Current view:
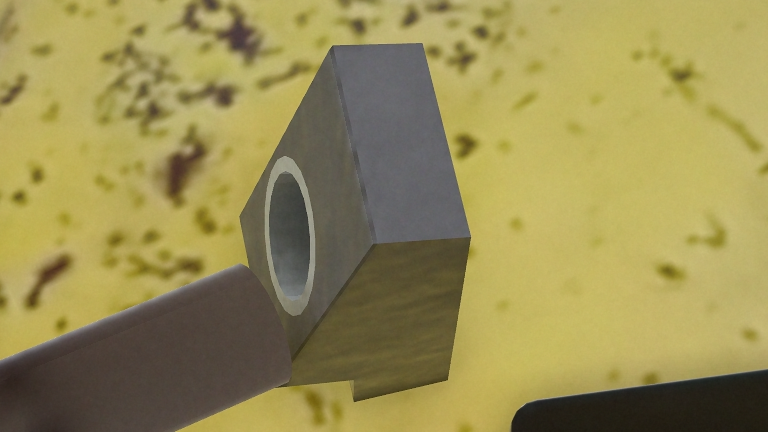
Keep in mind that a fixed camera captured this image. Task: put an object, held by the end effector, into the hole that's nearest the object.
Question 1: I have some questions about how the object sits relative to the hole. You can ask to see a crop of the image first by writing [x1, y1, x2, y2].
[0, 12, 420, 432]
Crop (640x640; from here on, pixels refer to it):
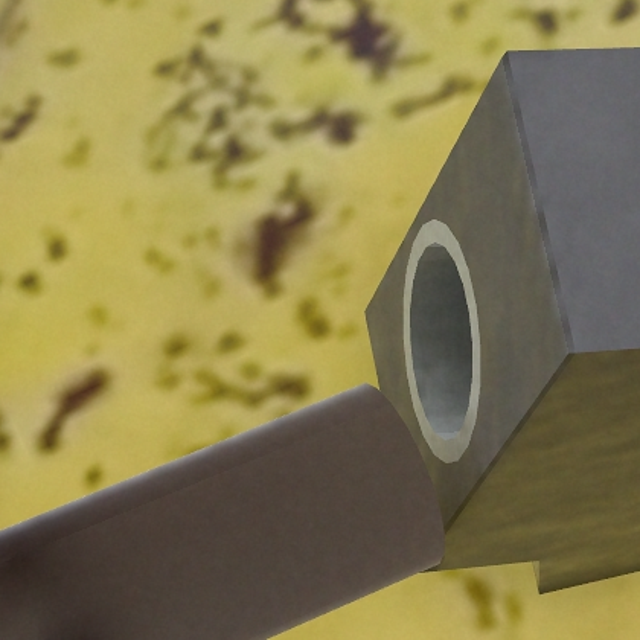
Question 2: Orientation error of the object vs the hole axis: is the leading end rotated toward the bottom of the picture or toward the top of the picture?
up
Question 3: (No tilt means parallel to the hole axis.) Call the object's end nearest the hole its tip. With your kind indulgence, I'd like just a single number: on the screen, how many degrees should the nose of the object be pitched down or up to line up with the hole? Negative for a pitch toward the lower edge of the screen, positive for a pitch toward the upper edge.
-17°
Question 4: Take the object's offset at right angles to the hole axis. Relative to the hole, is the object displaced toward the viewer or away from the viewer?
Toward the viewer
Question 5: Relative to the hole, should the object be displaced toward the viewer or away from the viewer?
Away from the viewer
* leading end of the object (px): (398, 474)
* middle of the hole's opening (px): (440, 341)
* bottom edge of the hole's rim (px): (447, 440)
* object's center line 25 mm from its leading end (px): (249, 537)
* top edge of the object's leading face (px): (363, 382)
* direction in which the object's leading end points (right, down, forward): [0.86, -0.35, 0.37]
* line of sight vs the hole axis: 72°
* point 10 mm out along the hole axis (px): (378, 345)
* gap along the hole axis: 8.7 mm
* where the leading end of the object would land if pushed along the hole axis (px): (452, 469)
